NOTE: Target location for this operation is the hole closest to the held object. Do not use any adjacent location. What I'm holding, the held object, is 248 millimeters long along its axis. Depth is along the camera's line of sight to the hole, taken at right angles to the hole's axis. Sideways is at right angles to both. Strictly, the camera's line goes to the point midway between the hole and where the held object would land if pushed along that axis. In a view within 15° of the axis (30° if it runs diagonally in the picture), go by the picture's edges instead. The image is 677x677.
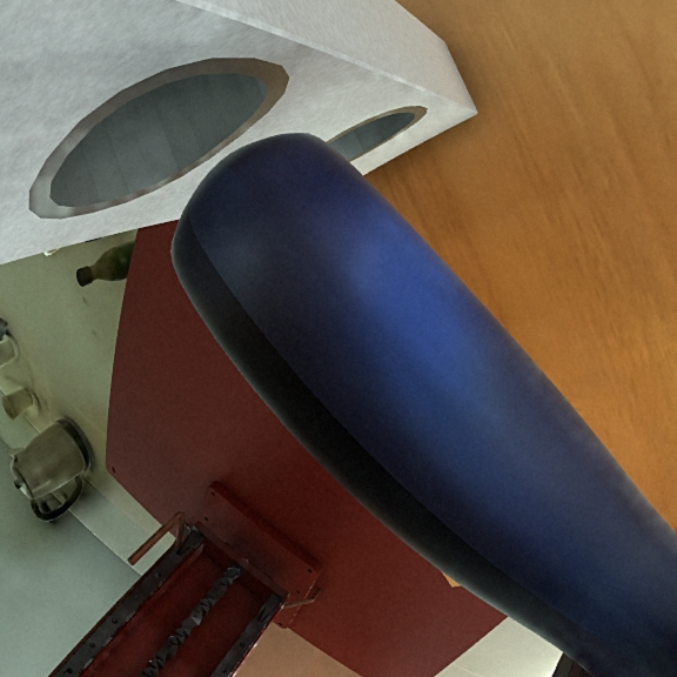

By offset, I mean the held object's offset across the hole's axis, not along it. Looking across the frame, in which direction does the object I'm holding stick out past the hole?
To the right.
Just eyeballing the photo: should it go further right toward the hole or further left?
It should go further left.
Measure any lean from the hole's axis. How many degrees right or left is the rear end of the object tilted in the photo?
13° right.
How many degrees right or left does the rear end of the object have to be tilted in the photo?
13° left.
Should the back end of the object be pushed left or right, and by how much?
Left, 13°
